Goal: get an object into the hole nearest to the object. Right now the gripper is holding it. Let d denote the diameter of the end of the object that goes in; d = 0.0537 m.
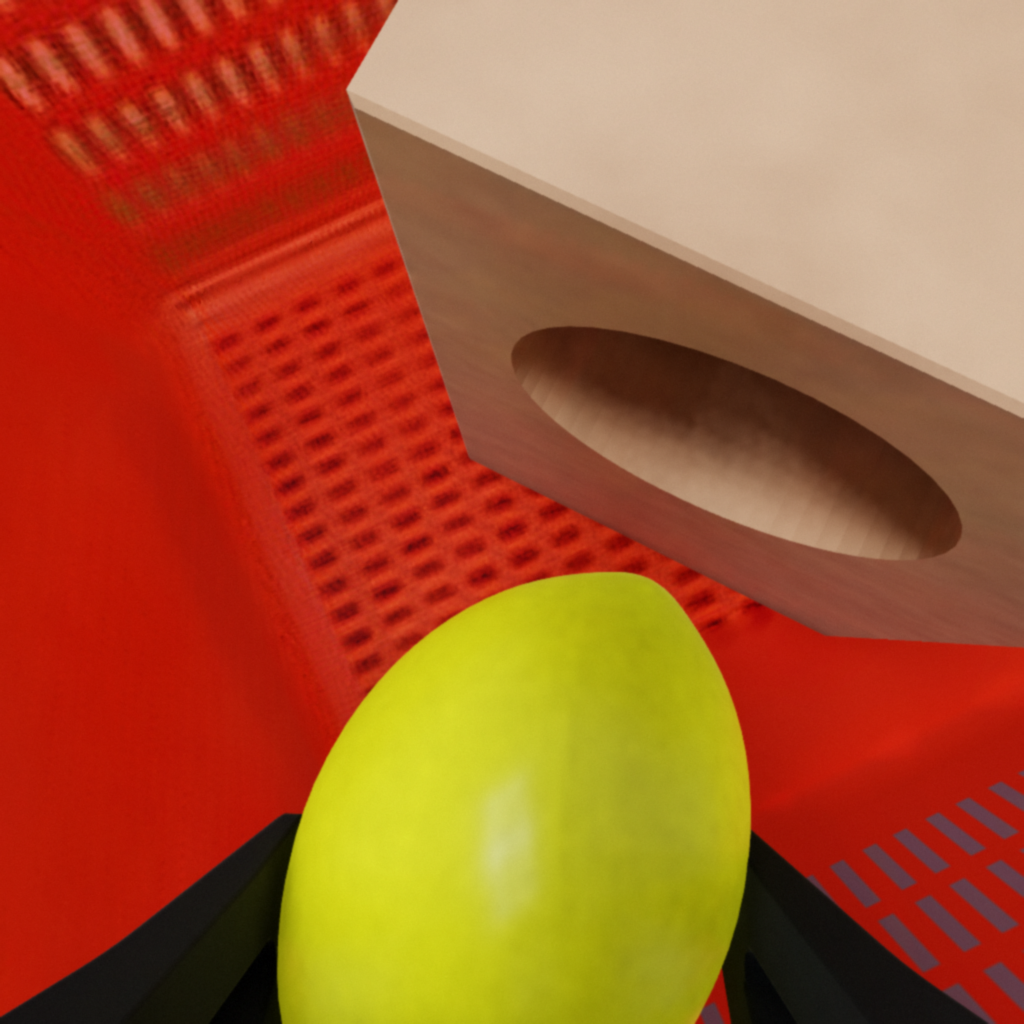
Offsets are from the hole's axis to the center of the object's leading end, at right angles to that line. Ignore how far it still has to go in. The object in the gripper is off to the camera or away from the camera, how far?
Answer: Away from the camera, 3.7 mm.
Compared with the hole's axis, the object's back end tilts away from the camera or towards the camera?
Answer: away
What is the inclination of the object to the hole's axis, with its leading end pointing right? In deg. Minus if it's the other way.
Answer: 0
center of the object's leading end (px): [650, 578]
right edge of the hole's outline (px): [939, 555]
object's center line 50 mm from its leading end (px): [478, 928]
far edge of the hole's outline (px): [690, 503]
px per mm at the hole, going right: 8.0
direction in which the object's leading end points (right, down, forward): [0.45, -0.89, 0.02]
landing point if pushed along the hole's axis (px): [706, 462]
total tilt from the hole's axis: 6°
